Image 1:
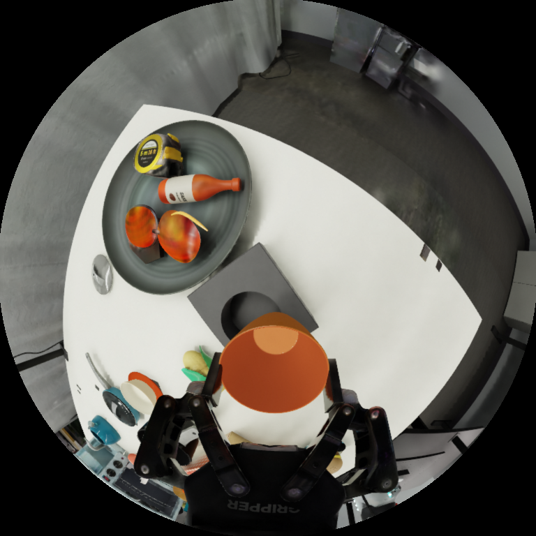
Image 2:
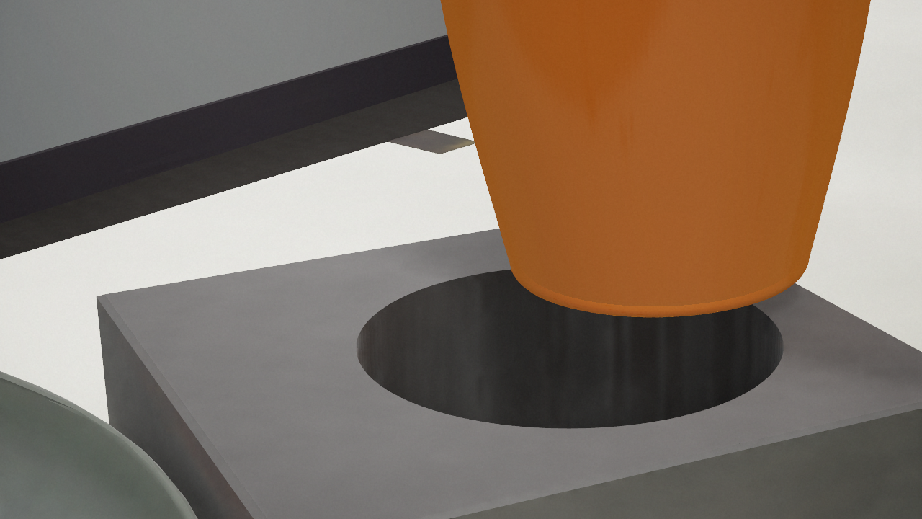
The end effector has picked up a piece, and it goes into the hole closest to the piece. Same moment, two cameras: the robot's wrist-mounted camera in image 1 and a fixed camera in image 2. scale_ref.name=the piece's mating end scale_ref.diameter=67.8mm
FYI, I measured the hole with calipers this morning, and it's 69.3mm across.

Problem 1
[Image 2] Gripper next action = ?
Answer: Shift the piece 15.1 mm to the left and 25.2 mm toward the viewer. Then guide it straight in.
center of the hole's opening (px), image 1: (251, 322)
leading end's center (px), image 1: (275, 334)
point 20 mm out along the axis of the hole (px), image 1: (248, 329)
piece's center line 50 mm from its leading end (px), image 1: (274, 356)
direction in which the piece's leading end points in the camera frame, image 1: [0.06, -0.04, 1.00]
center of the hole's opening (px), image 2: (568, 338)
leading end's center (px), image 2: (658, 267)
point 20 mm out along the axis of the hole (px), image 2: (567, 221)
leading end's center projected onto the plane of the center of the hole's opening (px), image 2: (658, 284)
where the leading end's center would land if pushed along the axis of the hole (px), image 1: (275, 333)
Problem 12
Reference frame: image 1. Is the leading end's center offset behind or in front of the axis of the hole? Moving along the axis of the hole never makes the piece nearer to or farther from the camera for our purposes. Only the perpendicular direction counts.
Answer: behind
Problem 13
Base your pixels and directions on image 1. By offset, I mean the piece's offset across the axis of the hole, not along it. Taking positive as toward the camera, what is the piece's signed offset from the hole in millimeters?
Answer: -6.4 mm
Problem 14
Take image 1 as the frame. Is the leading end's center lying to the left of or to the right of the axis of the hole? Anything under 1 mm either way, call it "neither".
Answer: right
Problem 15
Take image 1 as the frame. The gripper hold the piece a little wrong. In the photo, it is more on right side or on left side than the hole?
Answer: Right side
